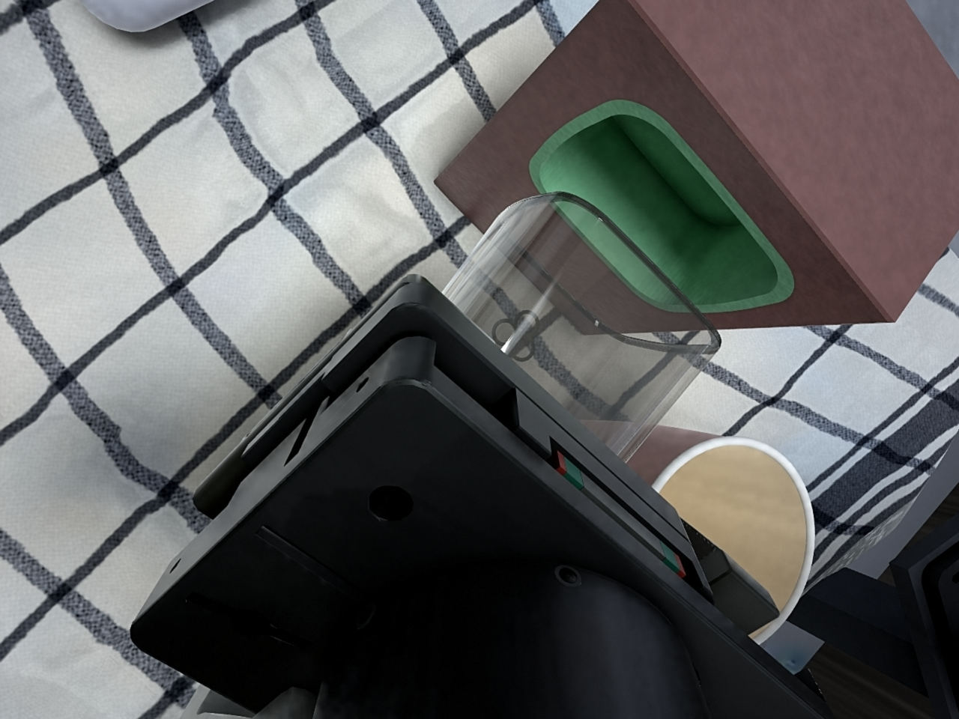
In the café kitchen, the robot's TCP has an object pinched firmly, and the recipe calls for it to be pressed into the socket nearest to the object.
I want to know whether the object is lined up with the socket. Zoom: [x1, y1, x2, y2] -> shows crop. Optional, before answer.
[449, 40, 959, 550]
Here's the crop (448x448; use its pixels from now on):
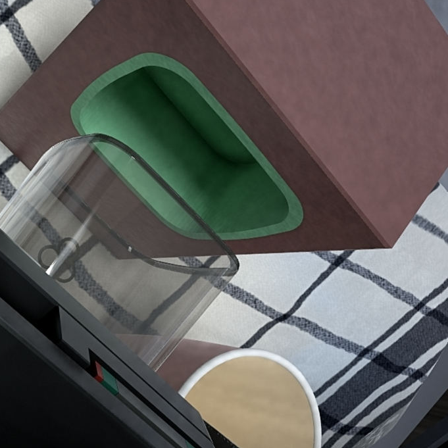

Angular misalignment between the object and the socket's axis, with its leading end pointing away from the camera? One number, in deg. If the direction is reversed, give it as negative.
-4

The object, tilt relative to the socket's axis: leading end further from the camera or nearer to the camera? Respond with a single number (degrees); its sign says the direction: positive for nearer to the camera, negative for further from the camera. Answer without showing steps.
+4

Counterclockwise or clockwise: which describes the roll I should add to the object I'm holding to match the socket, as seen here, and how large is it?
Counterclockwise, 2°.

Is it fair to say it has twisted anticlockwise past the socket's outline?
No

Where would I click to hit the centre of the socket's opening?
(172, 162)

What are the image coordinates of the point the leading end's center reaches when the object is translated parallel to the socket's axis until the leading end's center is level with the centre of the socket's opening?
(172, 161)

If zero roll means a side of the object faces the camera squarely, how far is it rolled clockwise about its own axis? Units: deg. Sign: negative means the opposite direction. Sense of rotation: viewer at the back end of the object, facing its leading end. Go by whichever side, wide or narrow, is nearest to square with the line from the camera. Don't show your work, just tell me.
+21

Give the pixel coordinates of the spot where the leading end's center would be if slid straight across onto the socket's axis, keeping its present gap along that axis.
(133, 210)

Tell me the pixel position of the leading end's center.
(133, 208)

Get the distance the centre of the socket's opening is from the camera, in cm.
19.6 cm

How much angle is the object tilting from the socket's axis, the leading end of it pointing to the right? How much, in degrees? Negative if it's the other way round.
-2

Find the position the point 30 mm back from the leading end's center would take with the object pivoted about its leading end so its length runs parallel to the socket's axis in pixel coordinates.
(77, 276)

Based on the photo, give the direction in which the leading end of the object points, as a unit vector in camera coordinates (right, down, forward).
[0.61, -0.78, 0.12]

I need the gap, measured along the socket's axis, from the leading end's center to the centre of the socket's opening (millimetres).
22.5 mm

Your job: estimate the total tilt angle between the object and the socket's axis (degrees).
4°

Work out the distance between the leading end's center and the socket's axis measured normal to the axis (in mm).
0.7 mm
